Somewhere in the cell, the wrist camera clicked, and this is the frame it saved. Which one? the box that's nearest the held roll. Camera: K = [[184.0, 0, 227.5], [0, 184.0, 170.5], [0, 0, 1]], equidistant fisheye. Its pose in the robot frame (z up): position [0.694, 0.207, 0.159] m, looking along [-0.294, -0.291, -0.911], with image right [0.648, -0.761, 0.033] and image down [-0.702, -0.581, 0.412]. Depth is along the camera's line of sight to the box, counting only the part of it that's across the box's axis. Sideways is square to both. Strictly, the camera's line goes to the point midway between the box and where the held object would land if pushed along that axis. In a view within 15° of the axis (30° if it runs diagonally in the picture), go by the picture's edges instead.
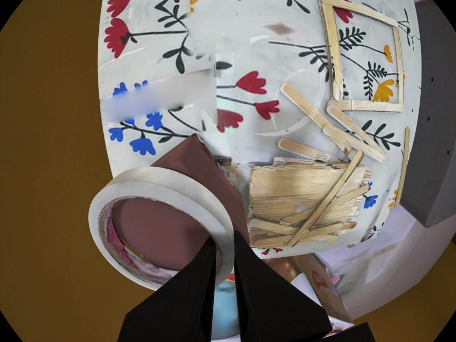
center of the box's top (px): (170, 235)

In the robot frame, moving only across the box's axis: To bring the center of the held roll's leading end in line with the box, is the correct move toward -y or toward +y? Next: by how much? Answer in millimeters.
-y, 5.1 mm
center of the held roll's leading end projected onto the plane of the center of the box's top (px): (163, 232)

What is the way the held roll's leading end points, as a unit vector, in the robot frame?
[0.00, -0.02, -1.00]

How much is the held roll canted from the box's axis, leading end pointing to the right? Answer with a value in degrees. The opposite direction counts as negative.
+1
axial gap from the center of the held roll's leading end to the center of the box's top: 2.5 mm

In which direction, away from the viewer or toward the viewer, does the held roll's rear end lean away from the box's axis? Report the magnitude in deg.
0°

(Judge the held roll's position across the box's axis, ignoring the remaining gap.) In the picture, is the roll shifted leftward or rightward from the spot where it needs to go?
It's shifted leftward.

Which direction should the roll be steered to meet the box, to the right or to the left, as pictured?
It should be steered to the right.
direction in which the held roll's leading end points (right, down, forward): [-0.02, -0.40, 0.91]

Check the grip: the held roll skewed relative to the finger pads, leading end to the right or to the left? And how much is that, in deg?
0°
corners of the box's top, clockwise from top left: (100, 219), (178, 160), (251, 245), (169, 277)
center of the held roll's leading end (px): (163, 235)
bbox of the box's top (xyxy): [100, 160, 251, 277]
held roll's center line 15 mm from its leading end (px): (157, 251)
